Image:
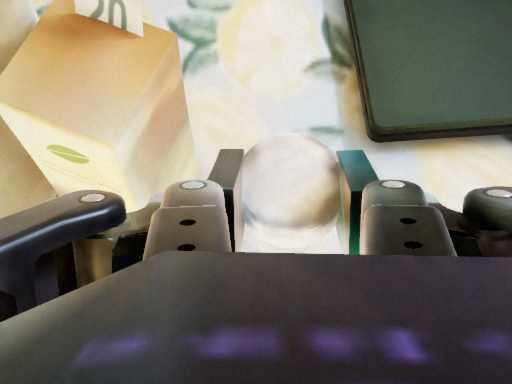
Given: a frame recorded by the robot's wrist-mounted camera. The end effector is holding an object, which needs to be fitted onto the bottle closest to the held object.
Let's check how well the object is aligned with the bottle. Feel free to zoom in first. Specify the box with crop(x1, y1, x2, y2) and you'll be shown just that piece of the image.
crop(180, 80, 400, 300)
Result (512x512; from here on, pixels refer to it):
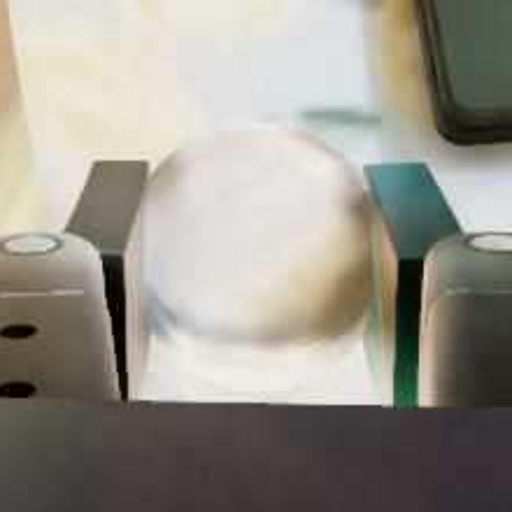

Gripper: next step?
Tilt the object's top 2° right and 5° away from the camera, pivoting on its lower end. Move the object 2 mm right and 5 mm towards the camera. Then guide it straight on.
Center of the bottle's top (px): (268, 328)
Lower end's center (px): (256, 279)
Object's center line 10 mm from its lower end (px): (257, 248)
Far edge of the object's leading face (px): (275, 171)
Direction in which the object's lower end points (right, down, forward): [0.04, 0.36, 0.93]
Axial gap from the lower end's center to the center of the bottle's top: 3 mm
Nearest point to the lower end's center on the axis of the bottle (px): (270, 318)
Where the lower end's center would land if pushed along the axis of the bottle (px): (254, 290)
